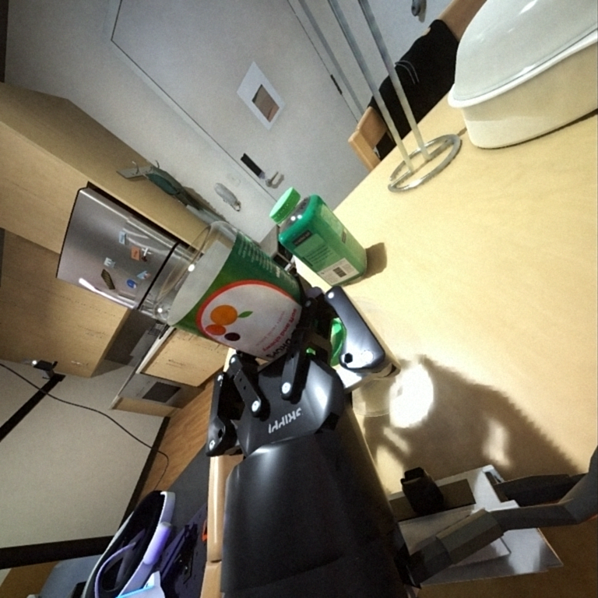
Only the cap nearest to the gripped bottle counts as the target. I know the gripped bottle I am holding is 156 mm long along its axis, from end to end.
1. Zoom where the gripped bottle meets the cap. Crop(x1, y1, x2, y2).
crop(140, 180, 410, 450)
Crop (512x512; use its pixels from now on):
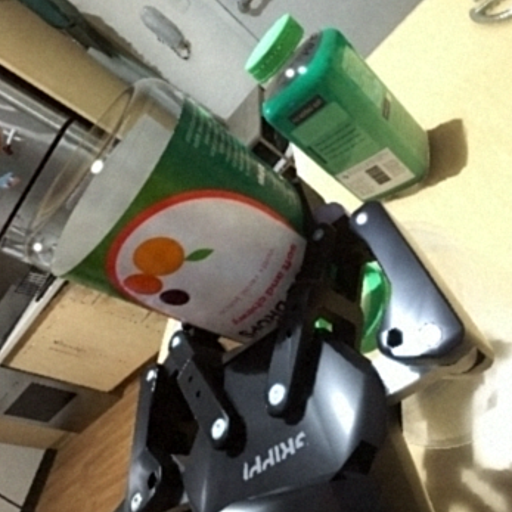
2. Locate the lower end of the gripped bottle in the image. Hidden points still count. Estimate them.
(335,305)
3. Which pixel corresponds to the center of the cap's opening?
(348,301)
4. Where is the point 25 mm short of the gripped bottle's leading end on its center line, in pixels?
(310,291)
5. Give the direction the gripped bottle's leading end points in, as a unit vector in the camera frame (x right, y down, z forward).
[0.64, 0.48, 0.61]
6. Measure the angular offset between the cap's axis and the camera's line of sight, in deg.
47.3°
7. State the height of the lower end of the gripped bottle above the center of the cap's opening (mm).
11 mm
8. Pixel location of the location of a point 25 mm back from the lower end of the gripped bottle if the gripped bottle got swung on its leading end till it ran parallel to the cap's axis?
(307,289)
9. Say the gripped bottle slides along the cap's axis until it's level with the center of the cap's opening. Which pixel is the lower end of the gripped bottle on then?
(347,312)
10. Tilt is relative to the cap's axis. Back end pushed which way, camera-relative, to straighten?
Away from the camera.
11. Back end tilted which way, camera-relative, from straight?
Toward the camera.
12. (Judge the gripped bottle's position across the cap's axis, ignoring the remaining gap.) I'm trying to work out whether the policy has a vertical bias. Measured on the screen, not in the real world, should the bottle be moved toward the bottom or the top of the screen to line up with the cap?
Top
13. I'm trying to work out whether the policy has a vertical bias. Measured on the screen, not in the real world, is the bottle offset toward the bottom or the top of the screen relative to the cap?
Bottom
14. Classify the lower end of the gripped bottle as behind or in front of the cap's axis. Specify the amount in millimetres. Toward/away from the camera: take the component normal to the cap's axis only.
In front, 4 mm
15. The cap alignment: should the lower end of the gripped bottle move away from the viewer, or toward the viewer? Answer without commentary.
Away
